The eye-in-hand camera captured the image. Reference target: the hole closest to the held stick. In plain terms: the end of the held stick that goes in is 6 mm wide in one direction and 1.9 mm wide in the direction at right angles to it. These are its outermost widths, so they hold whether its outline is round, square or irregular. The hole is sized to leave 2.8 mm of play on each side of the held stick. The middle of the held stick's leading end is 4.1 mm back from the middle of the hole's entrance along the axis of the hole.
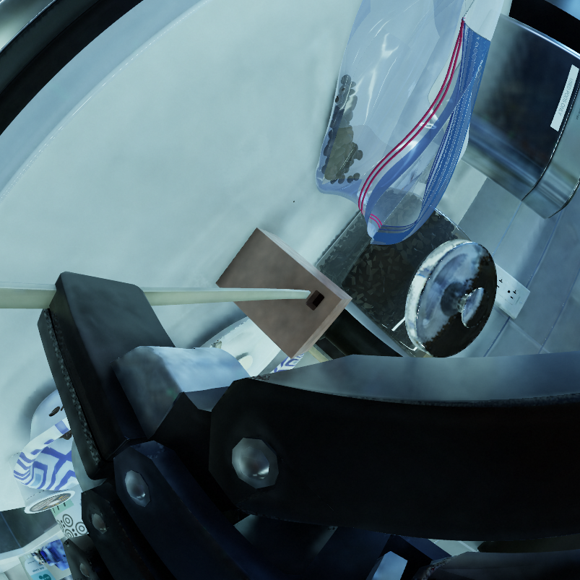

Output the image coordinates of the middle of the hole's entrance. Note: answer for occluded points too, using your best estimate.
(314, 300)

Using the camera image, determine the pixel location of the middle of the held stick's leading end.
(307, 294)

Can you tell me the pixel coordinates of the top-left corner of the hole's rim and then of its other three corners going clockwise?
(316, 289), (325, 297), (313, 311), (305, 303)

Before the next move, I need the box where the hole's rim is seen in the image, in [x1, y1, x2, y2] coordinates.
[305, 289, 325, 311]

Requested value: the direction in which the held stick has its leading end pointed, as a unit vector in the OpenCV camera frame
[0.44, 0.19, 0.88]

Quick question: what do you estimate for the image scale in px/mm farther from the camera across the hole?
1.5

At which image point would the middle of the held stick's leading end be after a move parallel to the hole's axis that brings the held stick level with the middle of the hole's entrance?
(309, 294)

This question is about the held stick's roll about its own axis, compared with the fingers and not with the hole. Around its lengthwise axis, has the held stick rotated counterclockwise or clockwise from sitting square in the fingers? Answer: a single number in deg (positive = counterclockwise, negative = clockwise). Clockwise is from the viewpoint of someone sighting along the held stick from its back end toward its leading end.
+3

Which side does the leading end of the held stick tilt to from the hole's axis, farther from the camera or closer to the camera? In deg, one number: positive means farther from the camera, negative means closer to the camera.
0

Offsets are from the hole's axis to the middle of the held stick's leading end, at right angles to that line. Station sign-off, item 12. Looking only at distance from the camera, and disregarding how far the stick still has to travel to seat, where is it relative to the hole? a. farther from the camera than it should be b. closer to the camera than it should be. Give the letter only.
a

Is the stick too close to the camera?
No.

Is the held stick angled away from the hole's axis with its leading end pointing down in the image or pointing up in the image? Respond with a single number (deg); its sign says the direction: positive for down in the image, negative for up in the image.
-2

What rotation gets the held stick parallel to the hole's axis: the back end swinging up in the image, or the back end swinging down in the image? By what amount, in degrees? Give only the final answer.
Up, 2°
